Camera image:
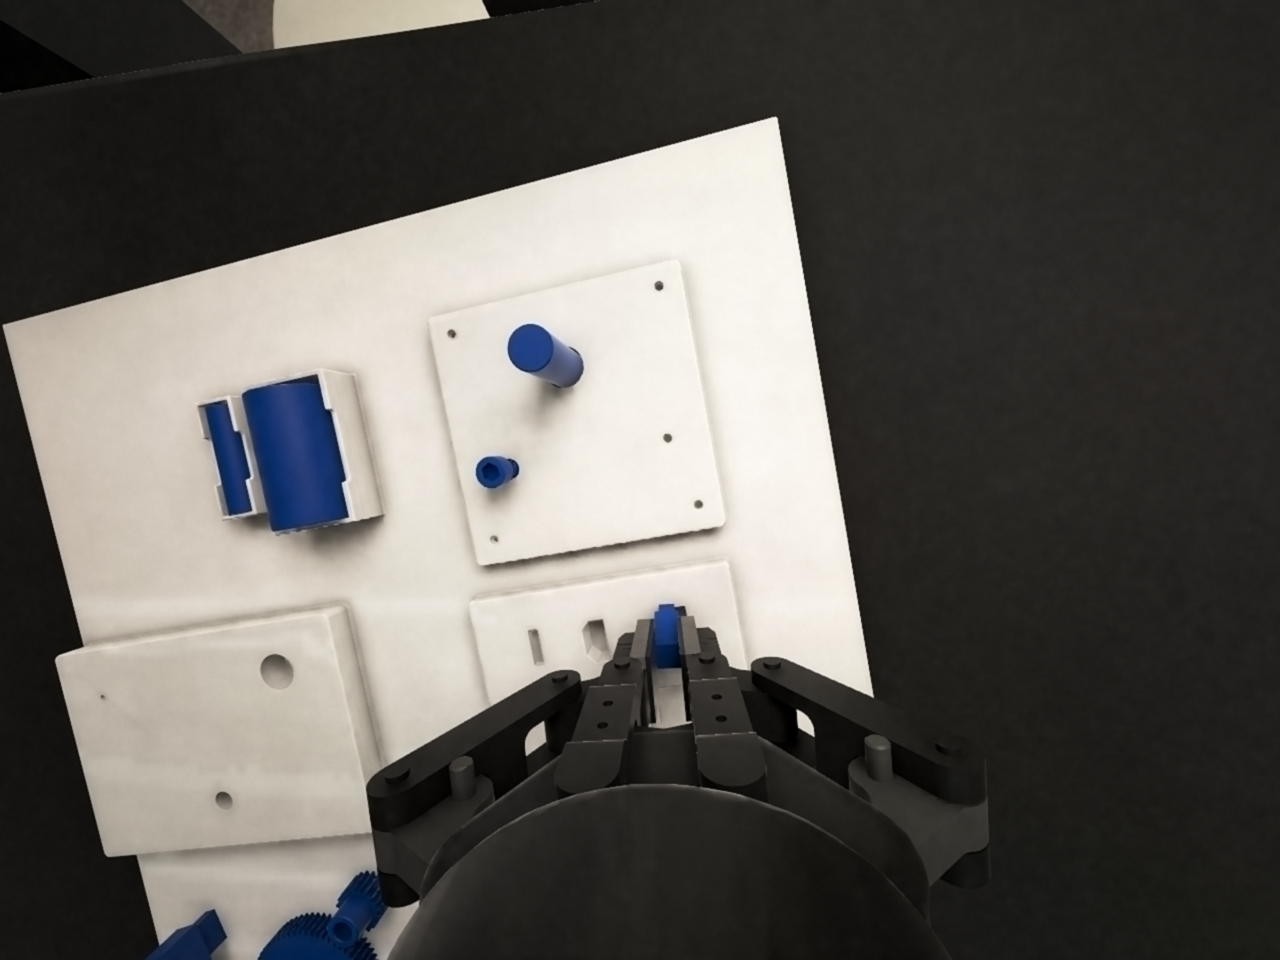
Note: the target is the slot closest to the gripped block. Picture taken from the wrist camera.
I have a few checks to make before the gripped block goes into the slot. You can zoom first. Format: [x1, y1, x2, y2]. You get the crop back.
[630, 570, 730, 670]
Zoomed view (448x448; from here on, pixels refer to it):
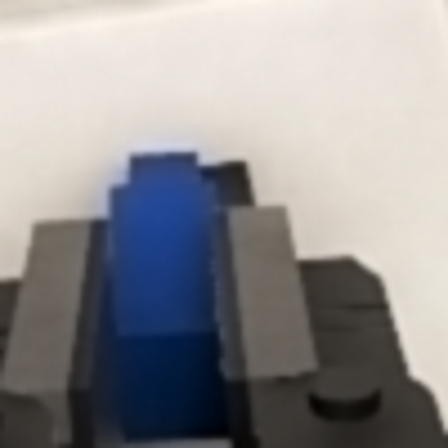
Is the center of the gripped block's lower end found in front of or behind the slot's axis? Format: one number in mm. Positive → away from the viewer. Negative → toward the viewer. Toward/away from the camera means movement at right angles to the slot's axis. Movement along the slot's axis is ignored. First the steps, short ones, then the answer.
Leading end at x=169, y=243, slot at x=225, y=265
Gap along the axis ≈ 2.0 mm
Pushed straight in, it lands at x=170, y=235
Its miss has a component of 21.2 px toward the viewer
Scale that way ≈ 10.25 px/mm
Offset = 21.2 / 10.25 = 2.1 mm
Answer: -2.1
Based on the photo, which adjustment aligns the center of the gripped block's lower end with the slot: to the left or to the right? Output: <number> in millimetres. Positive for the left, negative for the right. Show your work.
Leading end at x=169, y=243, slot at x=225, y=265
Gap along the axis ≈ 2.0 mm
Pushed straight in, it lands at x=170, y=235
Its miss has a component of 58.3 px to the left
Scale that way ≈ 10.62 px/mm
Offset = 58.3 / 10.62 = 5.5 mm
Answer: -5.5
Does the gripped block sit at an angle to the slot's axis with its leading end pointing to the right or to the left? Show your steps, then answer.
Leading end at x=169, y=243
20 mm back along its center line: x=170, y=350
If it were straight, that would be at x=155, y=331
The difference has a component of 17.7 px to the right
At about 11.86 px/mm, that's 17.7 / 11.86 = 1.5 mm
Its tail end leans asin(1.5 / 20) = 4° that way, so its leading end points to the left
Answer: Left
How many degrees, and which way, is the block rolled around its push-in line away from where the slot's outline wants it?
7° clockwise.
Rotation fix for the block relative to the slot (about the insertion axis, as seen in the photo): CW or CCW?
CCW
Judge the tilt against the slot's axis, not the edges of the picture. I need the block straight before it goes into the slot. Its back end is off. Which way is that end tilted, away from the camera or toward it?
Away from the camera.
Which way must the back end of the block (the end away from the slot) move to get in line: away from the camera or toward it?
Toward it
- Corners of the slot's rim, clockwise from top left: x=167, y=171, x=246, y=160, x=283, y=360, x=204, y=370
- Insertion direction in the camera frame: [0.12, -0.07, 0.99]
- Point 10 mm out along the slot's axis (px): x=221, y=308
